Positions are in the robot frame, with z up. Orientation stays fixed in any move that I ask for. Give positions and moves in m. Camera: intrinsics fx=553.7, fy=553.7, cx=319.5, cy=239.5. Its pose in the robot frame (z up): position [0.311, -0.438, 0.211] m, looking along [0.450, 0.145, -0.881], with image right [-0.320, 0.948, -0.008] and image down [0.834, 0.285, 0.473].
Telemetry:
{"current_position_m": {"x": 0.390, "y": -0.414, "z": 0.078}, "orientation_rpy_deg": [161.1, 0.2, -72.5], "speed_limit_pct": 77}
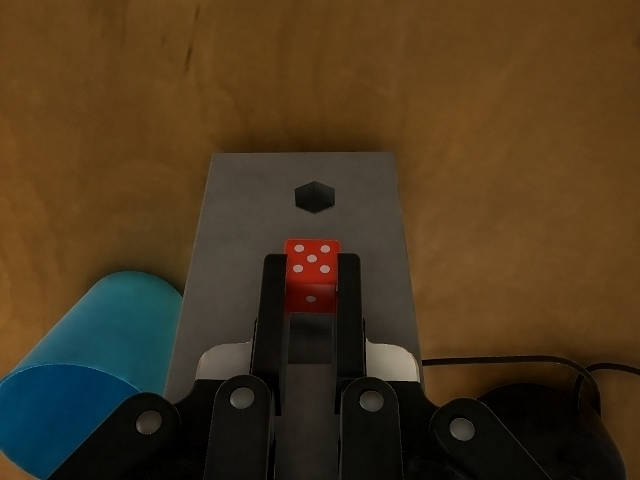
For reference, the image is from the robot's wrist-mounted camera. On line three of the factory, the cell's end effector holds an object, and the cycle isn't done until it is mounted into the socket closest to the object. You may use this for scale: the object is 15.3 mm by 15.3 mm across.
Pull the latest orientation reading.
[161.1, 0.2, -72.5]
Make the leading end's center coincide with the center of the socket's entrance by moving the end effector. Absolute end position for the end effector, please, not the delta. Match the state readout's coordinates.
{"x": 0.408, "y": -0.408, "z": 0.074}
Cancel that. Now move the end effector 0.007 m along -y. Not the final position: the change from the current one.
{"x": 0.000, "y": -0.007, "z": 0.000}
